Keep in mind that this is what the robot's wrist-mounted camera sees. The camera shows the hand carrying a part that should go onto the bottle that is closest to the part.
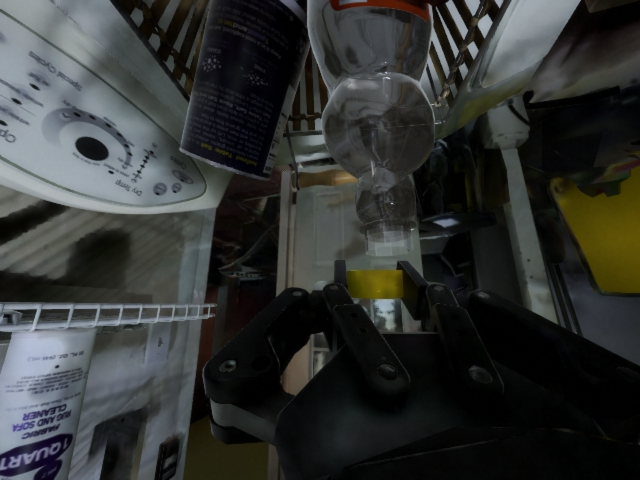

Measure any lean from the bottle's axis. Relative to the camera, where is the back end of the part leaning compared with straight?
Away from the camera
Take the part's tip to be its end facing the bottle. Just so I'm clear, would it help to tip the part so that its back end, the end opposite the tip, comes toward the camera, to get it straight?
Yes
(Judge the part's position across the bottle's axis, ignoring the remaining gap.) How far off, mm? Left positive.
9.9 mm
